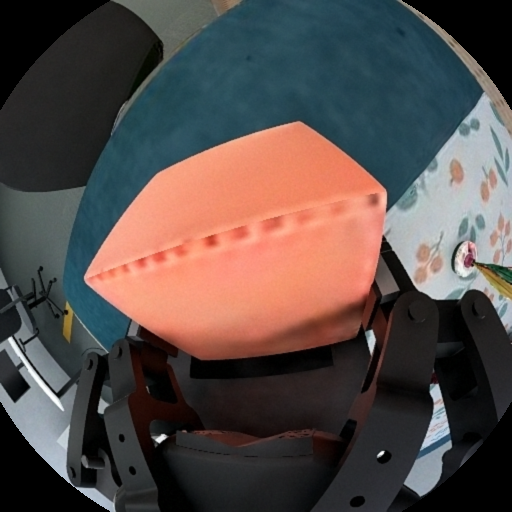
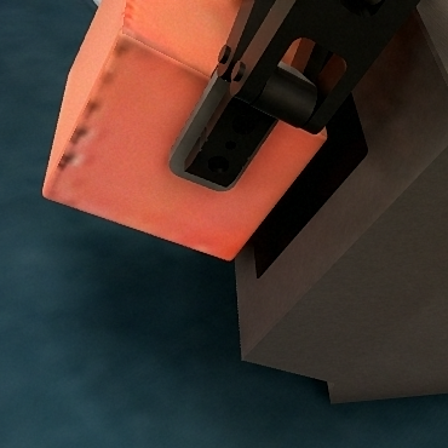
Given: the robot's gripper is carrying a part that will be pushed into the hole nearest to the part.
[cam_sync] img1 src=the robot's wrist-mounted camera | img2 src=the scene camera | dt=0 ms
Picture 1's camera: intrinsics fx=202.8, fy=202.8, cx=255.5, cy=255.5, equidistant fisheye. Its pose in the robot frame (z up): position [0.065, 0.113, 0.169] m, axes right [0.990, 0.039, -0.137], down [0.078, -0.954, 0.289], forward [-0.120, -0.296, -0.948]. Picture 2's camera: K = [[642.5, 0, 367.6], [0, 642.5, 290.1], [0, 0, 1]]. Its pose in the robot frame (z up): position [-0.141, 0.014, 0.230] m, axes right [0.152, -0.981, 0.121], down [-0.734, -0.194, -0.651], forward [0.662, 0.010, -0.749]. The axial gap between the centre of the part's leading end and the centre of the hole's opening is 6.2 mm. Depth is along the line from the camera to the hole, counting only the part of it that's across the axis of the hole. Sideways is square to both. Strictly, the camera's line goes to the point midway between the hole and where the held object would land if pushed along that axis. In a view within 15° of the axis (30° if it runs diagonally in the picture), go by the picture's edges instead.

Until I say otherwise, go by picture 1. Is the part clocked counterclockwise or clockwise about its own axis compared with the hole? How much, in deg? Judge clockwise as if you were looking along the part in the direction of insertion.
0°
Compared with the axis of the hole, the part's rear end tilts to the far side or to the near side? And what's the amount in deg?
0°
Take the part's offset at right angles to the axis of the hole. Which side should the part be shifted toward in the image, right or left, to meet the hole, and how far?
Left, 13.0 mm
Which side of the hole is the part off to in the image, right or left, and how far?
Right, 13.0 mm
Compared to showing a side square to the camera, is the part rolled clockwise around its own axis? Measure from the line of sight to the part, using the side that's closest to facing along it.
yes
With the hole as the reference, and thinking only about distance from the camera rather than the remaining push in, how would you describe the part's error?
Further from the camera than the target
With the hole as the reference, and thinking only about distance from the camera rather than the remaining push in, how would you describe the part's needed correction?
Closer to the camera
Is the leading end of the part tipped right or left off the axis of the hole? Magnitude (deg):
left, 1°
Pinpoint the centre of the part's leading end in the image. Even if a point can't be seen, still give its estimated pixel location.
x=269, y=292
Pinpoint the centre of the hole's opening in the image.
x=253, y=314
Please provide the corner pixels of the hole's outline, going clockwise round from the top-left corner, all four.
x=201, y=278, x=310, y=251, x=337, y=364, x=189, y=378
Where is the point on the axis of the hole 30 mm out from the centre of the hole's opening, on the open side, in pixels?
x=230, y=284
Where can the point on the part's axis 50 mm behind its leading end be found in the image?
x=230, y=216
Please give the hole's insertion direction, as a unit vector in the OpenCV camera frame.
[0.32, 0.64, 0.70]
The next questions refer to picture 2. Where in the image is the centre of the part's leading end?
x=269, y=142
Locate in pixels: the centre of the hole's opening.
x=296, y=153
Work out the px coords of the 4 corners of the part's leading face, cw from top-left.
x=305, y=26, x=330, y=138, x=231, y=264, x=225, y=146
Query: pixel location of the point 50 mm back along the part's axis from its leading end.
x=143, y=83
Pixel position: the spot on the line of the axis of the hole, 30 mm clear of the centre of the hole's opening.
x=224, y=118
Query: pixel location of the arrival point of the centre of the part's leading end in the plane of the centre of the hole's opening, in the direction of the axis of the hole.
x=282, y=149
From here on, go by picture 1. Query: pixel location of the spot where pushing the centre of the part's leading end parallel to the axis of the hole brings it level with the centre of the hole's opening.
x=272, y=298
